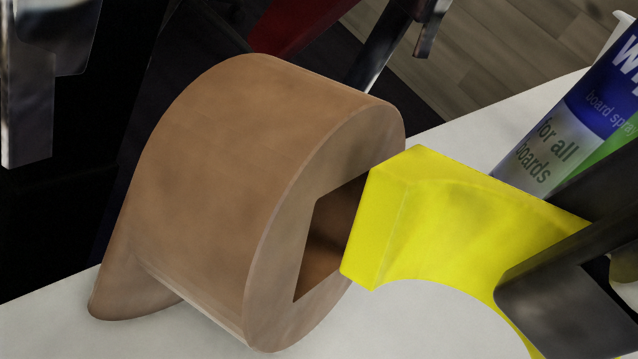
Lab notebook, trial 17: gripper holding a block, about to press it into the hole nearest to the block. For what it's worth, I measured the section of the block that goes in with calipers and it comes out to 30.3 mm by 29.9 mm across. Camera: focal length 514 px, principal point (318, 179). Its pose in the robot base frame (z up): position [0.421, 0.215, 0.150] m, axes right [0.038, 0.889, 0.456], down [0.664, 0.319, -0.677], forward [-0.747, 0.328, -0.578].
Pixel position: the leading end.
(378, 204)
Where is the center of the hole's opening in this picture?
(337, 232)
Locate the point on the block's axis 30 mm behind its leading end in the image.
(487, 259)
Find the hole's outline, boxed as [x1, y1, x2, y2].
[291, 163, 380, 305]
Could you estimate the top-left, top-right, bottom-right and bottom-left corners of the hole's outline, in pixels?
(315, 200), (380, 163), (353, 256), (291, 305)
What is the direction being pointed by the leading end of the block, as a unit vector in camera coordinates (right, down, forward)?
[-0.81, -0.41, 0.41]
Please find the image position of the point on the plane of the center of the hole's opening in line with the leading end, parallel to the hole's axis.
(351, 190)
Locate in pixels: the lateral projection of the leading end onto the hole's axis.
(363, 246)
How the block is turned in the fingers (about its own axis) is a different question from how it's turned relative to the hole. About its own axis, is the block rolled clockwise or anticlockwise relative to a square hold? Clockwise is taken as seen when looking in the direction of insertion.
clockwise
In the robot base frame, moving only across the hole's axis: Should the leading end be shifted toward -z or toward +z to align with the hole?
-z
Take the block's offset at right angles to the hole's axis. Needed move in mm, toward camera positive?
-5 mm
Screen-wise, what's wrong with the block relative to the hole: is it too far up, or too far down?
It's too far up on the screen.
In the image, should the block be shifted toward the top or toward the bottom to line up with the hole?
Toward the bottom
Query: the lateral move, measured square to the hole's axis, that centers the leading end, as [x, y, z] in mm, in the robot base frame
[4.4, 1.7, -11.8]
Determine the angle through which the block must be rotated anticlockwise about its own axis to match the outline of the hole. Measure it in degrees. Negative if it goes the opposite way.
+3
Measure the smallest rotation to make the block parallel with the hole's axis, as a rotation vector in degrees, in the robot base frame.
[1, 0, -1]
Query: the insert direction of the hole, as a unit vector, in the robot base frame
[-0.62, -0.71, -0.34]
